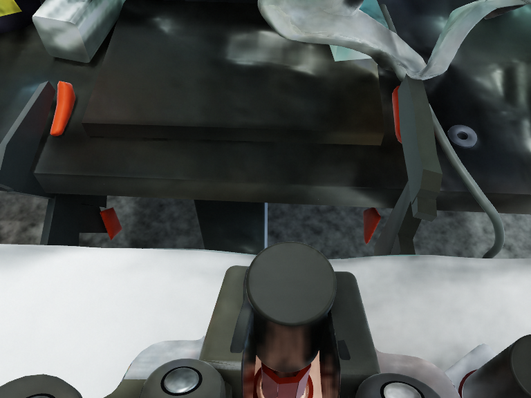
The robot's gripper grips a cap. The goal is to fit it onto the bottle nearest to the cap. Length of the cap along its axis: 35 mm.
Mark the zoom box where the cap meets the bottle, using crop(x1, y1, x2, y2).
crop(200, 218, 380, 398)
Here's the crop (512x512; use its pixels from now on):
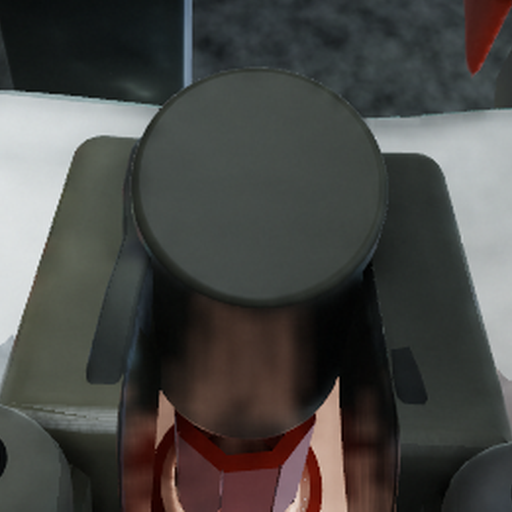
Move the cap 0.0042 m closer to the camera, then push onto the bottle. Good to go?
Yes. It's already straight, so go ahead.
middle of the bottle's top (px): [244, 397]
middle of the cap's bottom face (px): [245, 339]
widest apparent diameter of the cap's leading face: 197 px
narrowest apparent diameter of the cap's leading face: 192 px
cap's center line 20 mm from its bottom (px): [252, 257]
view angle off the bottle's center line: 16 degrees
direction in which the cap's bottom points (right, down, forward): [0.01, 0.54, 0.84]
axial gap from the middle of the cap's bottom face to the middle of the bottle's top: 0.0025 m
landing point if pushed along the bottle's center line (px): [244, 349]
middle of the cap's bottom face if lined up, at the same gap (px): [245, 389]
